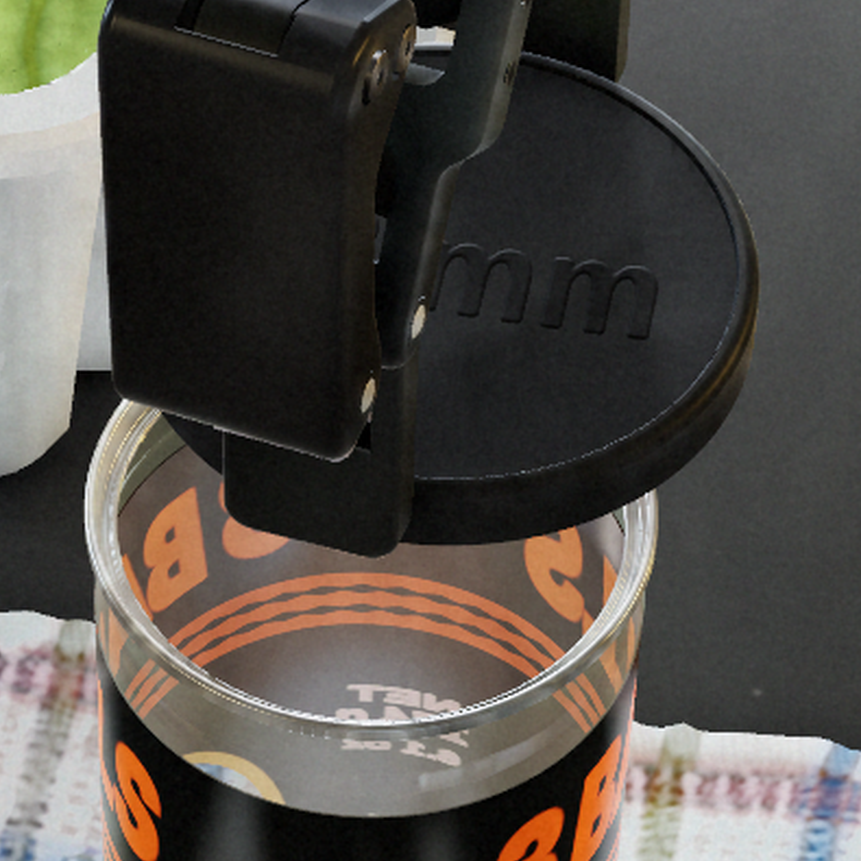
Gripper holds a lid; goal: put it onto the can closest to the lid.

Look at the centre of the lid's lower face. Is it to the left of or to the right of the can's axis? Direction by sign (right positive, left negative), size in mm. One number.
7.9
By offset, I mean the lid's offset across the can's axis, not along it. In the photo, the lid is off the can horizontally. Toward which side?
The right side
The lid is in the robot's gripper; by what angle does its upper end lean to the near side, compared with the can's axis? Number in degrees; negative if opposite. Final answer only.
-0.4
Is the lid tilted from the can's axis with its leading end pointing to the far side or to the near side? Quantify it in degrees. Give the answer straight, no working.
0.4 deg to the near side
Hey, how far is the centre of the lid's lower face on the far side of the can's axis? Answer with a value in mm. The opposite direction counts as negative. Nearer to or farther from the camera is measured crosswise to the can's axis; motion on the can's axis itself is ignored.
4.3
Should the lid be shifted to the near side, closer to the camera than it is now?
Yes
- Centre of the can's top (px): (371, 502)
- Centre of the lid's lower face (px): (442, 308)
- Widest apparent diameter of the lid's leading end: 625 px
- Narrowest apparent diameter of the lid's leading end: 455 px
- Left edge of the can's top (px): (83, 489)
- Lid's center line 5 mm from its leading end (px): (443, 281)
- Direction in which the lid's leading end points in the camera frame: [-0.02, 0.66, 0.75]
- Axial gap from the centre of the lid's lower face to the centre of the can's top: 33.2 mm
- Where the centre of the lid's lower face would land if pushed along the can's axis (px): (433, 480)
